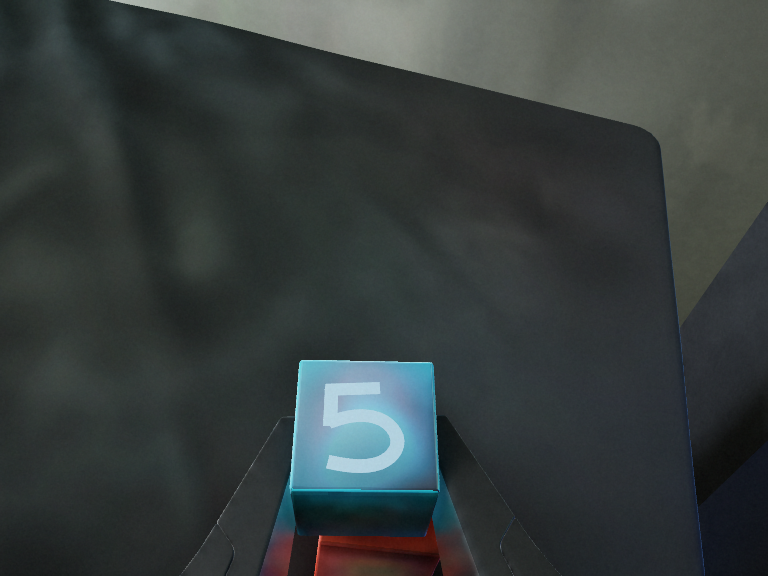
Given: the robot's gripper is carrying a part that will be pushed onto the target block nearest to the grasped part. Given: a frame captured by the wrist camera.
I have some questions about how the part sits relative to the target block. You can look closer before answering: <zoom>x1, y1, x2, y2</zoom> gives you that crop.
<zoom>160, 256, 480, 576</zoom>
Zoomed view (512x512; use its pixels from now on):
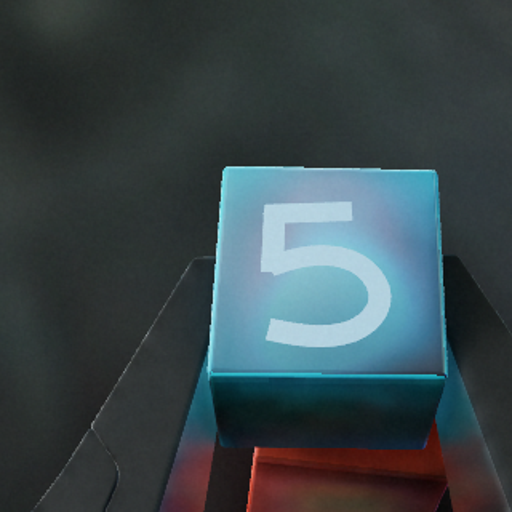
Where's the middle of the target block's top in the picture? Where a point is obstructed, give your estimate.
(359, 377)
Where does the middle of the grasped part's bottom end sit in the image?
(324, 350)
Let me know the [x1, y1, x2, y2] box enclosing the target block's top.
[252, 282, 453, 482]
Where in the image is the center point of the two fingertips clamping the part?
(310, 279)
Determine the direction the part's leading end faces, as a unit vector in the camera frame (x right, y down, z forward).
[-0.05, 0.59, 0.81]
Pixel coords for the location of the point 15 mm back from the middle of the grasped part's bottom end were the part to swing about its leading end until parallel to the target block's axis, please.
(335, 301)
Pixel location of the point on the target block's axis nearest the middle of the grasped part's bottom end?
(365, 352)
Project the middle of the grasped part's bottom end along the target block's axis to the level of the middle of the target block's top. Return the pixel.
(319, 375)
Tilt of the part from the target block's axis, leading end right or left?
Right
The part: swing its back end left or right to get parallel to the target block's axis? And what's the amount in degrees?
3° right
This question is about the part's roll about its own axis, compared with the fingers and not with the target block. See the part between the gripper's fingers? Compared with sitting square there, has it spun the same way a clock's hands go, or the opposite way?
It has spun the same way as a clock's hands, by 2°.
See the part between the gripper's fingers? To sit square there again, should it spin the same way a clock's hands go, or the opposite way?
It should spin the opposite way to a clock's hands, by 2°.
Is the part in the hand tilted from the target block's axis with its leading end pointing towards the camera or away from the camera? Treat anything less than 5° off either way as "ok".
Away
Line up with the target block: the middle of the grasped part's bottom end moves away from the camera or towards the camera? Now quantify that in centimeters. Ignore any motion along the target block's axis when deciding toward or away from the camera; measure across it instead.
0.14 cm away
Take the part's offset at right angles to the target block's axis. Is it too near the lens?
Yes
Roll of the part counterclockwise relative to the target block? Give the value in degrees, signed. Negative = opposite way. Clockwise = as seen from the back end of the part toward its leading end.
4
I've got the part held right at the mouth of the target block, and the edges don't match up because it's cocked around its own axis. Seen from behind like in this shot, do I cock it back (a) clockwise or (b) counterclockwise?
a
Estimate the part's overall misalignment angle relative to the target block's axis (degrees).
7
